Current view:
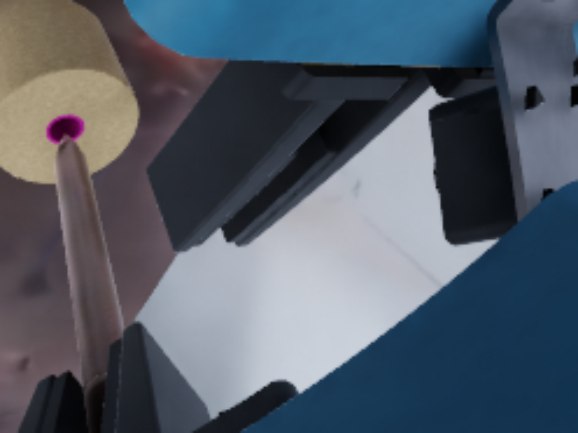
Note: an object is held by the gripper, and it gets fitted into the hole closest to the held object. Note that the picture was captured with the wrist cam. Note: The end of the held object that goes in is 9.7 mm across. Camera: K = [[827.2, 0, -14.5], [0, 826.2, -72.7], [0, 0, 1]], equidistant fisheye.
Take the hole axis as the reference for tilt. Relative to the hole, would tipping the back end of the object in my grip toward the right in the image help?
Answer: Yes

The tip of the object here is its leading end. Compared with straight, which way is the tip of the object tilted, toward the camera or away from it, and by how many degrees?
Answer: Away from the camera, 21°

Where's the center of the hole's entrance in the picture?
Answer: [65, 129]

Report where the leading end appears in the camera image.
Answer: [65, 135]

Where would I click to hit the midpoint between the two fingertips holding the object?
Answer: [122, 397]

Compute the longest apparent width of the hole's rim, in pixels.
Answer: 32 px

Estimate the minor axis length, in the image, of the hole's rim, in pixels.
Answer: 23 px

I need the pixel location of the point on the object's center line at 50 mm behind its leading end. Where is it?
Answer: [78, 209]

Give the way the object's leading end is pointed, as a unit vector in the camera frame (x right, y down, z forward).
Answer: [0.02, -0.15, 0.99]

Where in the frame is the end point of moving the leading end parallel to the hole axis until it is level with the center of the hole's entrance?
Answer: [64, 130]

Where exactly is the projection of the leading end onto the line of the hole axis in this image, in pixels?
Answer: [66, 134]
